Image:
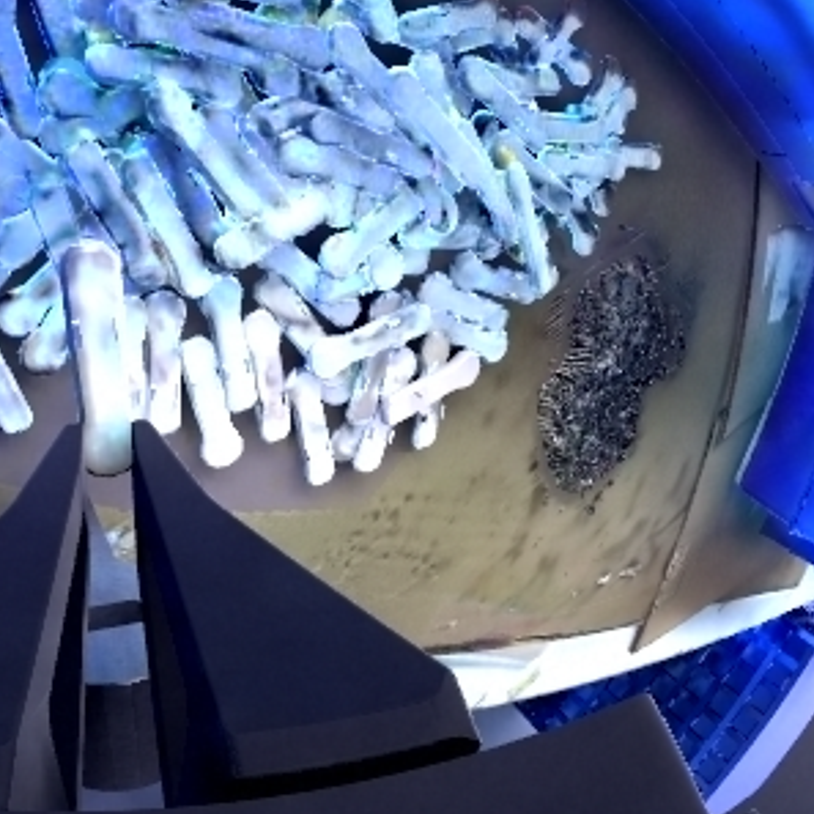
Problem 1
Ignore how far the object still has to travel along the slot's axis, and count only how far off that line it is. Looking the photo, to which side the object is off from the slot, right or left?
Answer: Right
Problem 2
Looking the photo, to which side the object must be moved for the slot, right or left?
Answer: Left
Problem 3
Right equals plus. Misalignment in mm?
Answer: 4.1 mm
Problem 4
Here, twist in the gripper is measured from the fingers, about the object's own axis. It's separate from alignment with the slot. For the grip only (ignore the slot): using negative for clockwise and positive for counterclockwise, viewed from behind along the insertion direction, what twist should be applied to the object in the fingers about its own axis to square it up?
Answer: -8°
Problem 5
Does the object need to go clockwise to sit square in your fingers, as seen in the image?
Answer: Yes
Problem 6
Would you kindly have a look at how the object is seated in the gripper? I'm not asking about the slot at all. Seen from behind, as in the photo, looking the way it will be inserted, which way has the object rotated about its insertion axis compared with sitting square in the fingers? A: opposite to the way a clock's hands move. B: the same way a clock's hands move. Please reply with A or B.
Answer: A
